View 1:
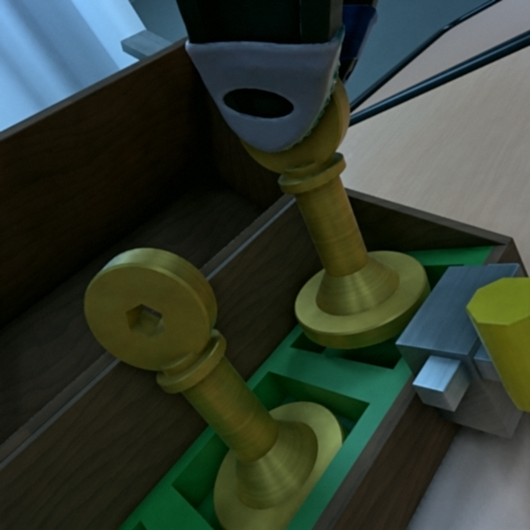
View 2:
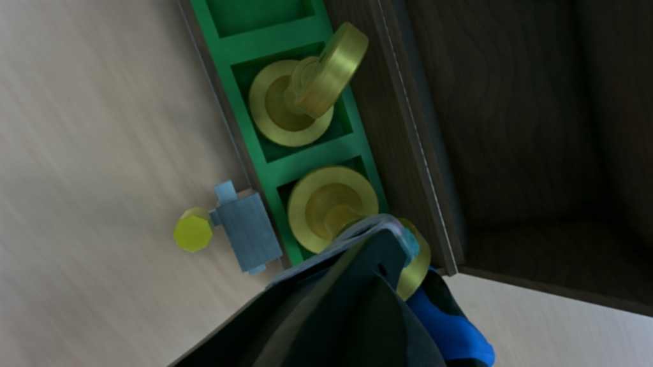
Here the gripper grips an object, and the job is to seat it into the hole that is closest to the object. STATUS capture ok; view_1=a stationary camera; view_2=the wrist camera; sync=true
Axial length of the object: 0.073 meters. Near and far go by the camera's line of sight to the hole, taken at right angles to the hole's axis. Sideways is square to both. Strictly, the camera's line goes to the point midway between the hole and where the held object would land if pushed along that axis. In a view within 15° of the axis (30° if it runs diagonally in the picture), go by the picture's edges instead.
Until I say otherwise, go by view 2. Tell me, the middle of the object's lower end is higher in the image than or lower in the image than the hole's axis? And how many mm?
Higher, 1.2 mm

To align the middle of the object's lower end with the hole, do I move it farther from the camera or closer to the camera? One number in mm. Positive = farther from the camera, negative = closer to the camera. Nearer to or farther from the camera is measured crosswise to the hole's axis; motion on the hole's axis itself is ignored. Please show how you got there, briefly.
View 2: leading end at (331, 208), hole at (335, 213)
View 1: leading end at (362, 303), hole at (371, 308)
Let g be the gap along the axis, d the offset away from view 2's camera, and s the offset downward in view 2
s ≈ -1.2 mm
In view 2 it looks -2.1 mm out along the axis: 0.36 g + 0.93 d + 0.01 s = -2.1
In view 1 it looks 2.6 mm out along the axis: 0.85 g + 0.52 d - 0.06 s = 2.6
Solving: g = 5.7 mm, d = -4.5 mm
Final answer: 4.5

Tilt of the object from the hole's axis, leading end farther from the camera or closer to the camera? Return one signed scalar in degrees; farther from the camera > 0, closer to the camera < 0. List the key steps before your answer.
Leading end at (331, 208)
50 mm back along its center line: (366, 251)
If it were straight, that would be at (386, 232)
The difference has a component of 9.8 px closer to the camera
At about 3.0 px/mm, that's 9.8 / 3.0 = 3.3 mm
Its rear end leans asin(3.3 / 50) = 4° that way, so its leading end points farther from the camera
Final answer: 4

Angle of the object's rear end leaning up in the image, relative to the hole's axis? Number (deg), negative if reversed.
-8
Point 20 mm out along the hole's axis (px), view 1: (342, 258)
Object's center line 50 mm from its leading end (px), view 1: (303, 151)
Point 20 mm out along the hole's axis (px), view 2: (351, 220)
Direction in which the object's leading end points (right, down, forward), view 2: [-0.18, -0.17, 0.97]
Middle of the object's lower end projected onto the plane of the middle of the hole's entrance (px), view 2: (327, 207)
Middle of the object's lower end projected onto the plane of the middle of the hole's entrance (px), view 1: (370, 317)
